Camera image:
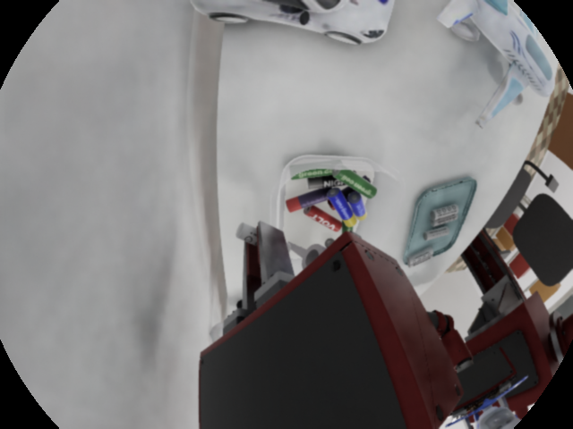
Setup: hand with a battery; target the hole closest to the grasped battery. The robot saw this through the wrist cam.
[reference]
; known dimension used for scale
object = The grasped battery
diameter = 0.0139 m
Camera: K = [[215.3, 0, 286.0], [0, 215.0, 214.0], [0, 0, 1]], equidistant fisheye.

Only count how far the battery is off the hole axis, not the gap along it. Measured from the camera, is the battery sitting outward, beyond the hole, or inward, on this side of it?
Inward
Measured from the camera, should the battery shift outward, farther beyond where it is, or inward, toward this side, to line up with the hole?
Outward
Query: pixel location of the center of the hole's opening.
(311, 258)
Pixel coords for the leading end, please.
(287, 250)
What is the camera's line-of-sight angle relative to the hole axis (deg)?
52.2
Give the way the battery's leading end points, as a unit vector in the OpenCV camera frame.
[0.79, 0.41, 0.45]
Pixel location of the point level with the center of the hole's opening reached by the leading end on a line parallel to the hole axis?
(314, 261)
